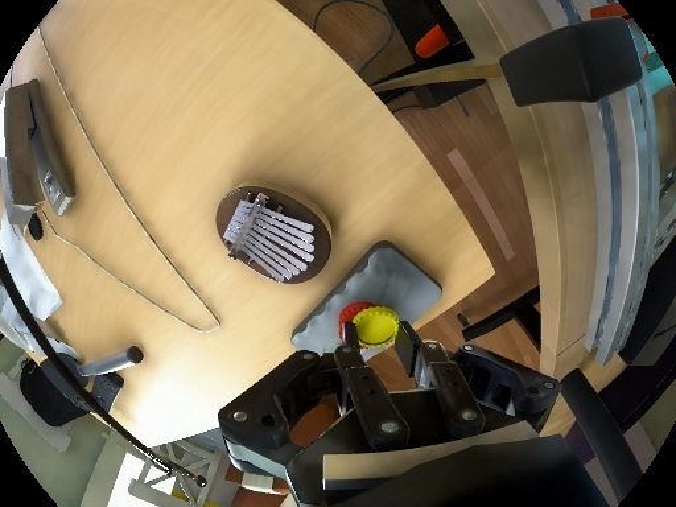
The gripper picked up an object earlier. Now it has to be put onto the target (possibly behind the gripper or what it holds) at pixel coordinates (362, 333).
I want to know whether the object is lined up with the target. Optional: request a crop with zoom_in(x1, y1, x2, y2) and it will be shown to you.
zoom_in(300, 280, 440, 420)
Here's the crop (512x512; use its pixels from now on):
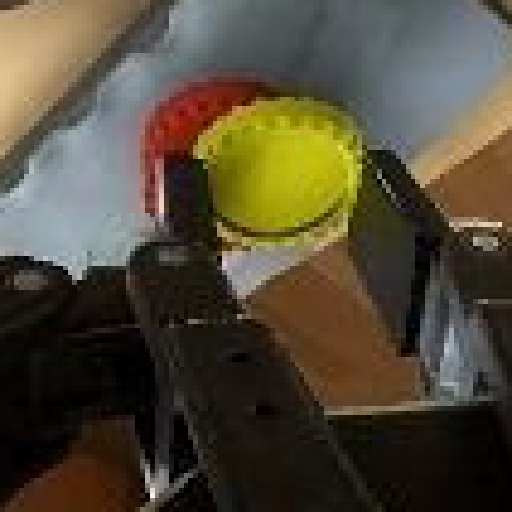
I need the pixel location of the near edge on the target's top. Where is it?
(219, 132)
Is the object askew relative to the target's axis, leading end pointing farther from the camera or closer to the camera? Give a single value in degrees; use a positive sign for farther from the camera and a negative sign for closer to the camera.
0
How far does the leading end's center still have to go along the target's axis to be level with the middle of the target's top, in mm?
0.3 mm
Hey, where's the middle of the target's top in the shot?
(231, 196)
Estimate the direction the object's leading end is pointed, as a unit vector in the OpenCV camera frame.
[-0.02, -0.45, 0.89]
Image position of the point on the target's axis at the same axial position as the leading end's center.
(231, 197)
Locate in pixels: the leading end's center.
(276, 165)
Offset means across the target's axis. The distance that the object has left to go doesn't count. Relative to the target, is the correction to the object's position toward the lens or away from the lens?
Away from the lens
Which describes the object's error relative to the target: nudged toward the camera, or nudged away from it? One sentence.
It's nudged toward the camera.
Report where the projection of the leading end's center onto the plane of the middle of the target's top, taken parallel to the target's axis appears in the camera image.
(275, 163)
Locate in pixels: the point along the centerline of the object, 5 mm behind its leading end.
(279, 184)
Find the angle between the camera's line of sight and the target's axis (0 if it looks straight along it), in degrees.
45 degrees
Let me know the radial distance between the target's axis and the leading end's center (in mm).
10.9 mm
